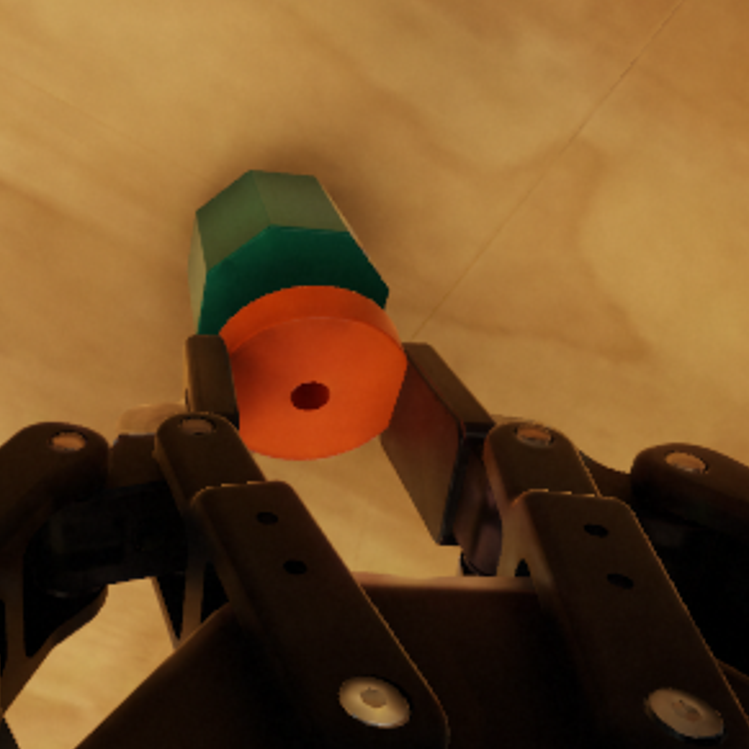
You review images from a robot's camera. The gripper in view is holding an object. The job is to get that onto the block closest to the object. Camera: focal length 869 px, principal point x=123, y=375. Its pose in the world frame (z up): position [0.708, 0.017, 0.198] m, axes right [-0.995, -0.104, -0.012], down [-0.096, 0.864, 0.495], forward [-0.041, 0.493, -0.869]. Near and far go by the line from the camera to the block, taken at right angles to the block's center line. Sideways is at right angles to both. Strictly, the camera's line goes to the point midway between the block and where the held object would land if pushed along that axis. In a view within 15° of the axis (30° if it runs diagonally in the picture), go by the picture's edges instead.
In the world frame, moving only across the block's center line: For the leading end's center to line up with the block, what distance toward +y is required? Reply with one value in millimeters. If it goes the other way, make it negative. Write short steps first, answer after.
Move to the right ≈ 0.7 mm, along [-0.88, -0.48, 0.00]
Move away from the viewer ≈ -4.7 mm, along [-0.48, 0.88, 0.00]
y: 0.7 × -0.48 + -4.7 × 0.88 = -4.5 mm
=> -4.5
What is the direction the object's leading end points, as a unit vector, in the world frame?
[0.01, -0.20, -0.98]
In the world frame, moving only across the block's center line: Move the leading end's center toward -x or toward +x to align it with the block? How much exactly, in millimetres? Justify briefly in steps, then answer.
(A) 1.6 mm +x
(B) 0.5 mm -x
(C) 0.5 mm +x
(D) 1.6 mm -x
Move to the right ≈ 0.7 mm, along [-0.88, -0.48, 0.00]
Move away from the viewer ≈ -4.7 mm, along [-0.48, 0.88, 0.00]
x: 0.7 × -0.88 + -4.7 × -0.48 = 1.6 mm
=> A
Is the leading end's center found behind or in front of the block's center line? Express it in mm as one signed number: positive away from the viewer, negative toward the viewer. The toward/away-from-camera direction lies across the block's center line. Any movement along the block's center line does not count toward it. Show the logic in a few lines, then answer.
Leading end at x=302, y=360, block at x=290, y=316
Gap along the axis ≈ 10.4 mm
Pushed straight on, it lands at x=294, y=336
Its miss has a component of 20.2 px away from the viewer
Scale that way ≈ 4.31 px/mm
Offset = 20.2 / 4.31 = 4.7 mm
=> 4.7
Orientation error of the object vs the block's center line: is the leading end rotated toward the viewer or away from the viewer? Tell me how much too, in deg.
Toward, 11 deg
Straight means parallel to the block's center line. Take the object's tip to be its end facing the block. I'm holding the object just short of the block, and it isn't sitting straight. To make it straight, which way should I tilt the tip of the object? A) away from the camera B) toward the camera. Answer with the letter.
A
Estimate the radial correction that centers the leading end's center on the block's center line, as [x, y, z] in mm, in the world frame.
[1.6, -4.4, 0.0]
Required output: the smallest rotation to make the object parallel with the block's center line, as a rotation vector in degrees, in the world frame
[12, 1, 0]
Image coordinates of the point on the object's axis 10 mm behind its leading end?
x=310, y=395
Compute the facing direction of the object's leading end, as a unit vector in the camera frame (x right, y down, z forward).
[0.02, -0.66, 0.75]
